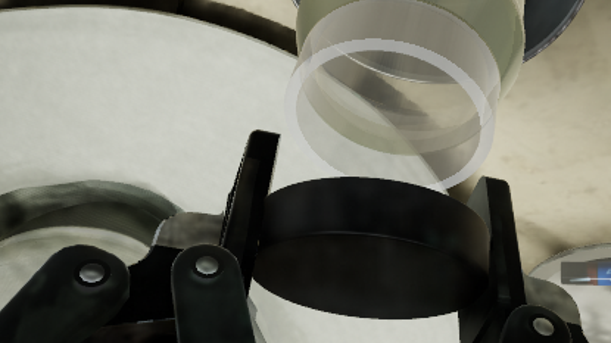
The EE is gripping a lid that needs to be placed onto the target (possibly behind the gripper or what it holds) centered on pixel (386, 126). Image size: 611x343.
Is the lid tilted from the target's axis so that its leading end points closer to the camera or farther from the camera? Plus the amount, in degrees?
11° closer
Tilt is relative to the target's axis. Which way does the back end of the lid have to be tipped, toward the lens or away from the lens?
Toward the lens
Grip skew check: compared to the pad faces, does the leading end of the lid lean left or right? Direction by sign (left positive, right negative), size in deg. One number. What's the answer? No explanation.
2
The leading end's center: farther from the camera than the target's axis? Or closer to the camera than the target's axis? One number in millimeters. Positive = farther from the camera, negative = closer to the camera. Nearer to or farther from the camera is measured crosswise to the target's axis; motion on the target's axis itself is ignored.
25.6
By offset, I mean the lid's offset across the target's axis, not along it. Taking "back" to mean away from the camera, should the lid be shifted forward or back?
forward
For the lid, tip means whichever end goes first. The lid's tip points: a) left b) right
a
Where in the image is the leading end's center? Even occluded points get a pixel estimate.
[369, 233]
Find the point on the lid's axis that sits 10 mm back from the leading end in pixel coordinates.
[365, 277]
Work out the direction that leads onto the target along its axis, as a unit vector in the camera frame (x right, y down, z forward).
[0.23, -0.76, 0.60]
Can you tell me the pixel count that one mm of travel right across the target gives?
5.3
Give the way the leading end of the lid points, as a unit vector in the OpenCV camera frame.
[0.11, -0.89, 0.44]
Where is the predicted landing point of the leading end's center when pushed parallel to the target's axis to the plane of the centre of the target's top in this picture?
[375, 210]
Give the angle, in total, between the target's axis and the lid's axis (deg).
14
